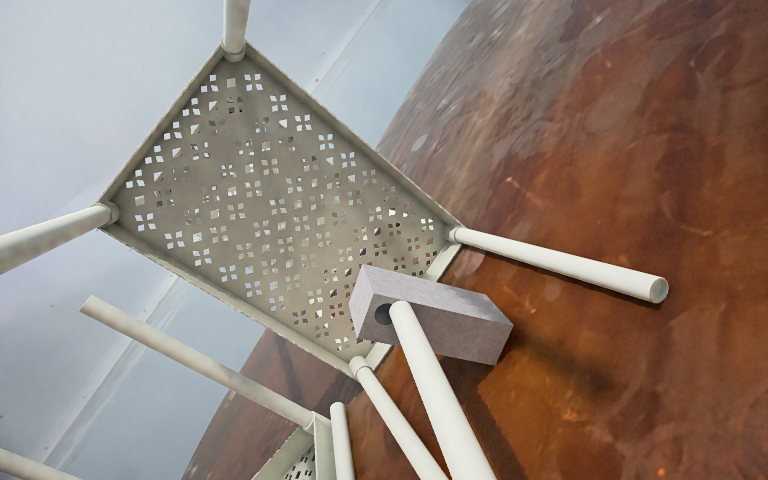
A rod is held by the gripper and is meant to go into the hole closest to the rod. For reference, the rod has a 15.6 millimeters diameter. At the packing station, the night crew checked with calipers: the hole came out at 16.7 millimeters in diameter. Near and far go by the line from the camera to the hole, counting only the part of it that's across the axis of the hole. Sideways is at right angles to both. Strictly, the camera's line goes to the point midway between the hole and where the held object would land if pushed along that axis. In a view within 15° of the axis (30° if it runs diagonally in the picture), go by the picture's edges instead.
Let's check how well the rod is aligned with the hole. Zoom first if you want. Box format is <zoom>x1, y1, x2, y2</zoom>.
<zoom>350, 280, 450, 380</zoom>
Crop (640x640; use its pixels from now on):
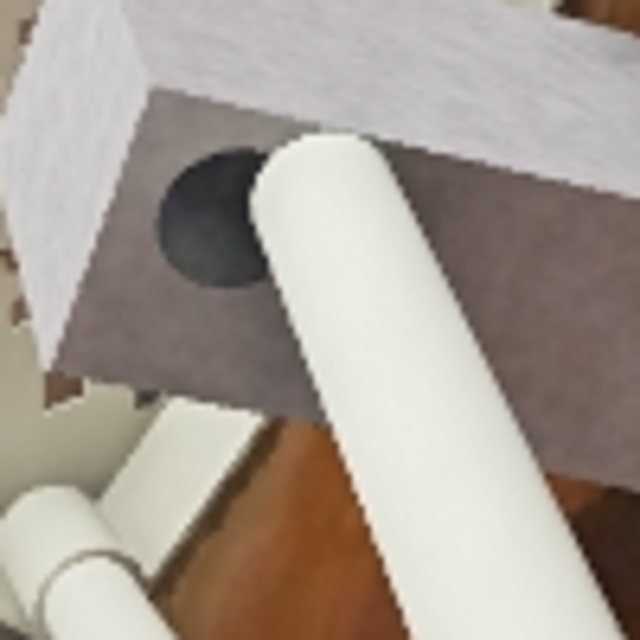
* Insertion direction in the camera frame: [-0.19, -0.33, 0.93]
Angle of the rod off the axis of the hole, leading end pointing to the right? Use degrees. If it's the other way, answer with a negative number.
+1
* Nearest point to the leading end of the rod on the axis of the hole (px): x=234, y=220
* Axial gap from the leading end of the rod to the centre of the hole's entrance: 0.2 mm
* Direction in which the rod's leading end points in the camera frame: [-0.17, -0.32, 0.93]
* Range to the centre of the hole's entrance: 30.2 cm
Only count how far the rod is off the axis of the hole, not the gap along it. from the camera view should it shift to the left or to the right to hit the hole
to the left
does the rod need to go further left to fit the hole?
yes
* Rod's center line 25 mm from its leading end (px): x=375, y=316
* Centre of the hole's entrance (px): x=233, y=219
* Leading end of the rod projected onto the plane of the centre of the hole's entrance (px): x=322, y=196
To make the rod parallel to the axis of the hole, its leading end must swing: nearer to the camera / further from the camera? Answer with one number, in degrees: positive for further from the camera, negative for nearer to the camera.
-1
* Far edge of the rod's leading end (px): x=347, y=255
